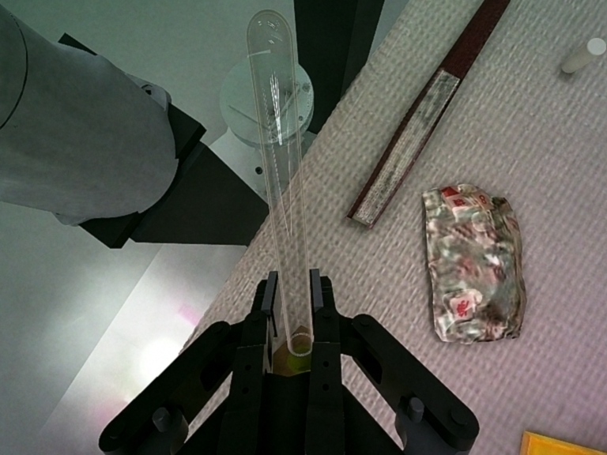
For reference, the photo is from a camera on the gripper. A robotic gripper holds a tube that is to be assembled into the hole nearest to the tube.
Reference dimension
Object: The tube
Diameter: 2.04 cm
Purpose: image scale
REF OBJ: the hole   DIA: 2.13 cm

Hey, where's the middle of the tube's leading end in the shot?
(301, 344)
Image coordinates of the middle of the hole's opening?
(303, 359)
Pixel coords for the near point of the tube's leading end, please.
(302, 356)
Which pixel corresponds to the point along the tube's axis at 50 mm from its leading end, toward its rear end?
(295, 293)
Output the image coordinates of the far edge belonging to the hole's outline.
(302, 348)
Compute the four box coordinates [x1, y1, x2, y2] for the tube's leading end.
[287, 333, 314, 356]
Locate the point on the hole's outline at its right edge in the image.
(317, 357)
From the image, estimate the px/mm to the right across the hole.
1.3
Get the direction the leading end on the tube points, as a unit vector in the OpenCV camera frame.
[0.07, 0.89, 0.45]
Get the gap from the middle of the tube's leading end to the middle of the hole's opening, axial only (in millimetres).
17.9 mm
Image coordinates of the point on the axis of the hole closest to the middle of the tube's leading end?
(302, 342)
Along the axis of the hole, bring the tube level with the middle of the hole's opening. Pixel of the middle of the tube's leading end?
(303, 361)
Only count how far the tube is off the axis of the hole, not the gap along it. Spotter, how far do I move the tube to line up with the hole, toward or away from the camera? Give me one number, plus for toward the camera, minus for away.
-1.9 mm
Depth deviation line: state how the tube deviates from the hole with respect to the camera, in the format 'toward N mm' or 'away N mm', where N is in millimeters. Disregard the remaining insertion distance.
toward 1.9 mm
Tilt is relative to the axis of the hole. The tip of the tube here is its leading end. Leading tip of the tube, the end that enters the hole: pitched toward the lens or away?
Away
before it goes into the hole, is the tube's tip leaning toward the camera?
no
